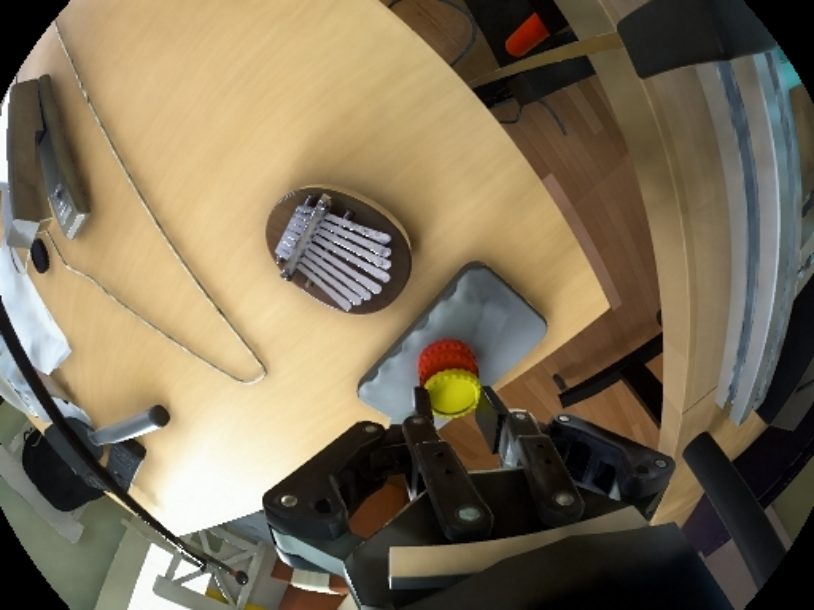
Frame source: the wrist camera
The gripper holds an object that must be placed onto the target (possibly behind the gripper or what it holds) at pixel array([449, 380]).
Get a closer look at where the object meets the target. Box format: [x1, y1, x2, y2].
[380, 310, 540, 470]
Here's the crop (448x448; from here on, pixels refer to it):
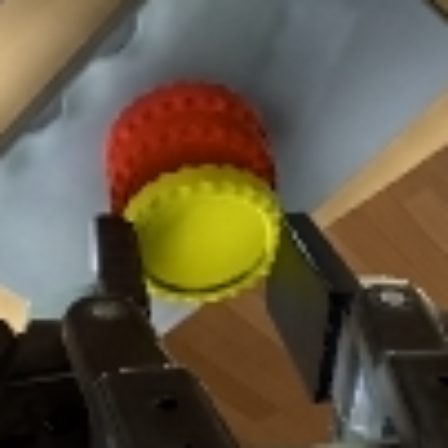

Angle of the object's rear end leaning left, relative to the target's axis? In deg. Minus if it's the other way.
-1

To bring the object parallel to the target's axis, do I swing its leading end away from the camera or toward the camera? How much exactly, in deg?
0°

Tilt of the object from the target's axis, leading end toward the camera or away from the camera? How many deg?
0°

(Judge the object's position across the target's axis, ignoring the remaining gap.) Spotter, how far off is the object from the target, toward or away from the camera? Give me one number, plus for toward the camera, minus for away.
-8 mm

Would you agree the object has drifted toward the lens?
No

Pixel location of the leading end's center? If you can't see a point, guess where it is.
(200, 226)

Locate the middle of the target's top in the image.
(194, 196)

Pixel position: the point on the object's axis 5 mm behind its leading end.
(203, 244)

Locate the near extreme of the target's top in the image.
(181, 130)

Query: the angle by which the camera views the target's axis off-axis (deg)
42

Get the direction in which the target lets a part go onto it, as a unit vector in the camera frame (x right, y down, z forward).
[-0.02, -0.46, 0.89]

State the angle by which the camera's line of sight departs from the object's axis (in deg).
43

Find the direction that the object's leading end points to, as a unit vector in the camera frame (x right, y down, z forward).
[-0.02, -0.45, 0.89]

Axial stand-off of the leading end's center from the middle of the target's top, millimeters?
0 mm

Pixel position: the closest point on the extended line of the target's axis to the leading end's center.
(194, 197)

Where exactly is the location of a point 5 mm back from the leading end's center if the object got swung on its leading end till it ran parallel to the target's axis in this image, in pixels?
(203, 244)

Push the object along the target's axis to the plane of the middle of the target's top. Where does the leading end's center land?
(200, 225)
